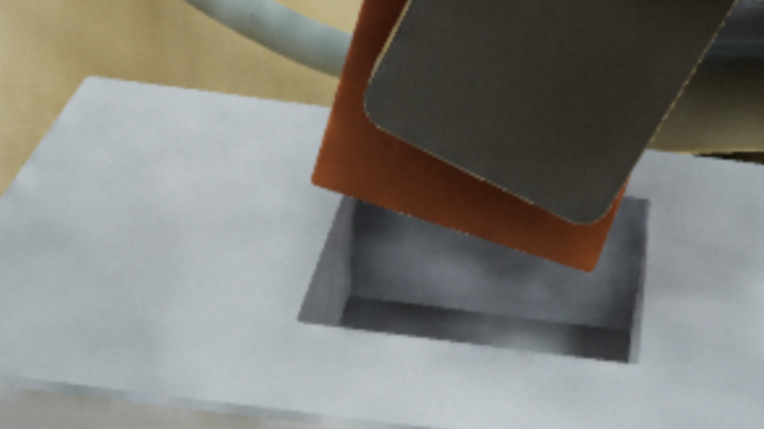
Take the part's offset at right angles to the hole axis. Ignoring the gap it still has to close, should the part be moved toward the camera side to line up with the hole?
Yes
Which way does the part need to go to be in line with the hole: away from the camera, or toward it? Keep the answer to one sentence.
It needs to go toward the camera.
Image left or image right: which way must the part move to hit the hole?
Image right
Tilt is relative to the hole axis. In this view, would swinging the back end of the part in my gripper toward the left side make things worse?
No
